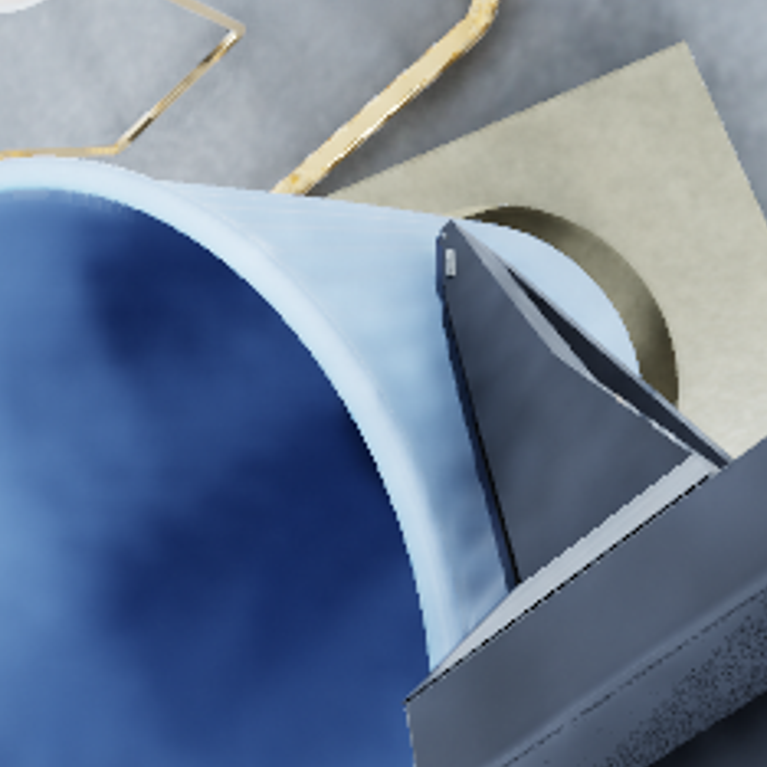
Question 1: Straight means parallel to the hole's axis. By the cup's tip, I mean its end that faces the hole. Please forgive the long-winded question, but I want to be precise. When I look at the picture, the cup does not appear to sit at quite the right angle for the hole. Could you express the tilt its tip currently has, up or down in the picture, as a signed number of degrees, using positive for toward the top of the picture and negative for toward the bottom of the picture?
+4°
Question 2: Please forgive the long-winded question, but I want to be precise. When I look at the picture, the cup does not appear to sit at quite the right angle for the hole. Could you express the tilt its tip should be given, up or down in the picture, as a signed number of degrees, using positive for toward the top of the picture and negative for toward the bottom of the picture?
-4°
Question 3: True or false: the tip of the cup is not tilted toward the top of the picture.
False
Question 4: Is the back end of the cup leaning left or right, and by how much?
Left, 9°
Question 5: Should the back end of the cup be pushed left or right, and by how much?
Right, 9°
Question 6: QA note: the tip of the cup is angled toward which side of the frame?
Right
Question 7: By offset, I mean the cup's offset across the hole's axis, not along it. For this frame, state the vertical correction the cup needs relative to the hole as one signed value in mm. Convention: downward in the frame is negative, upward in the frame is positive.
-1.1 mm
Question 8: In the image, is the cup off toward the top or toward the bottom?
Top
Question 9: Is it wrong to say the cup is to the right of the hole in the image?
No
